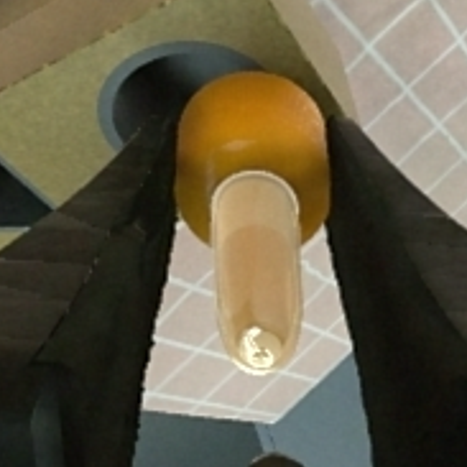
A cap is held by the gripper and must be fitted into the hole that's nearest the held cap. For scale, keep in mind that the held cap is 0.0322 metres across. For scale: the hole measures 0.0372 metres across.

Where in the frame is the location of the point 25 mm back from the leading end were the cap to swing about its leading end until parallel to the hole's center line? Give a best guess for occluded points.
(255, 240)

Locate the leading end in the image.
(251, 135)

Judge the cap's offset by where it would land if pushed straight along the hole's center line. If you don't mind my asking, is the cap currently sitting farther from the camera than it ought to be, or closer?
closer

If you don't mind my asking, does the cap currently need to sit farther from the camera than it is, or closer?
farther

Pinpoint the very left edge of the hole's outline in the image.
(111, 115)

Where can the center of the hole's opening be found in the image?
(191, 117)

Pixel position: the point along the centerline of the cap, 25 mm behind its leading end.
(255, 218)

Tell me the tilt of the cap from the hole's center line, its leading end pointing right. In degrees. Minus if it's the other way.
0

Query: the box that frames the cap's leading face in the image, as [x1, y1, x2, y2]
[178, 69, 323, 197]

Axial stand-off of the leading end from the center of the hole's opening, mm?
6.5 mm

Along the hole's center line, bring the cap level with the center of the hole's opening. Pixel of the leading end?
(250, 114)

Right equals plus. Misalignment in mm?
13.6 mm

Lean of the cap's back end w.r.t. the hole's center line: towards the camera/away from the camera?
towards

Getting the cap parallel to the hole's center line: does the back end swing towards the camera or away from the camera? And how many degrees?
12° away

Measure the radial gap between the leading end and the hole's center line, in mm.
13.6
